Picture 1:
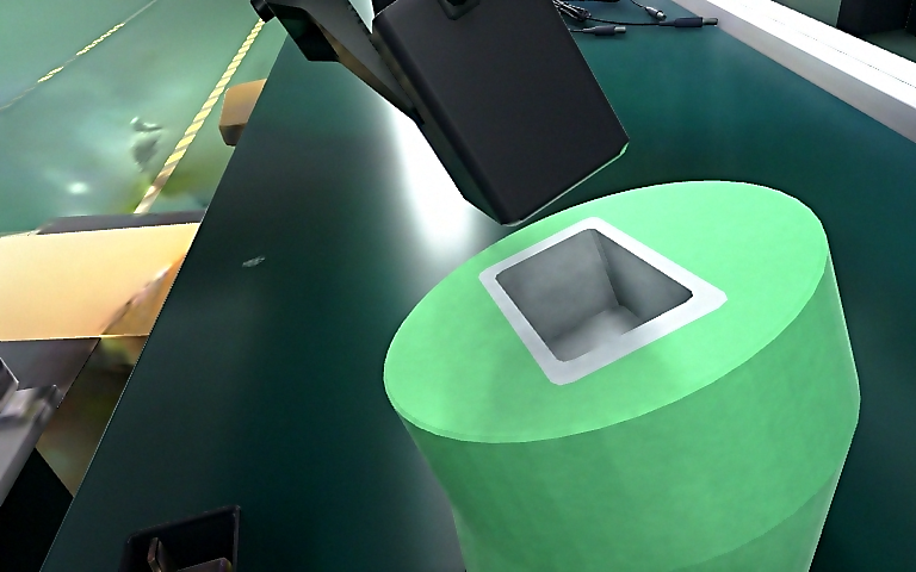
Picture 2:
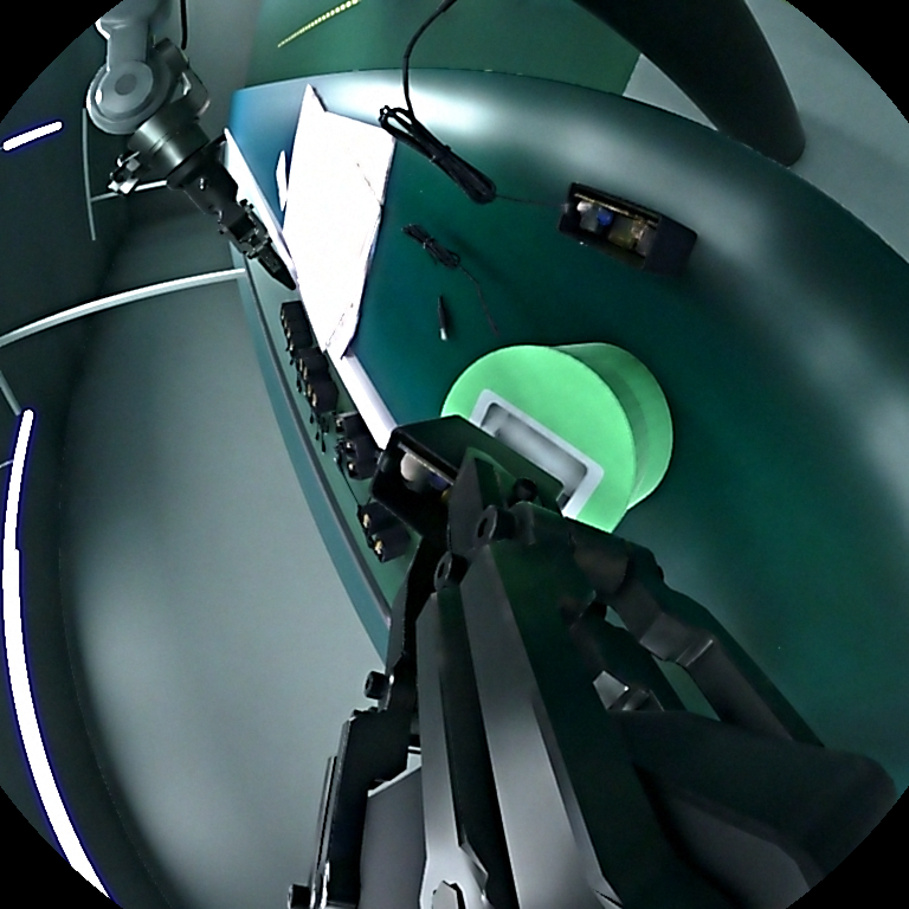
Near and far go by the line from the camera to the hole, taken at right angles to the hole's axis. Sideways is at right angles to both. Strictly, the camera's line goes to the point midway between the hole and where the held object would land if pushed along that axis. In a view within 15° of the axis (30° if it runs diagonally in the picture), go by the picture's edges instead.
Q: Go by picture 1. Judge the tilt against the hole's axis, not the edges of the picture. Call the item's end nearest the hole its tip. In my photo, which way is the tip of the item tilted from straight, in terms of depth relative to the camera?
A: Toward the camera

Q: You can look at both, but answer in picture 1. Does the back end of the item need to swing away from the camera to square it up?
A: No

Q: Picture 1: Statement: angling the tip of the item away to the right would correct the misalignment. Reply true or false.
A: false

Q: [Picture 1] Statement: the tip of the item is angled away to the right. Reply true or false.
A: true

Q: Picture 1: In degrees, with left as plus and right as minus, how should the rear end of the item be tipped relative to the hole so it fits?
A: -9.1°
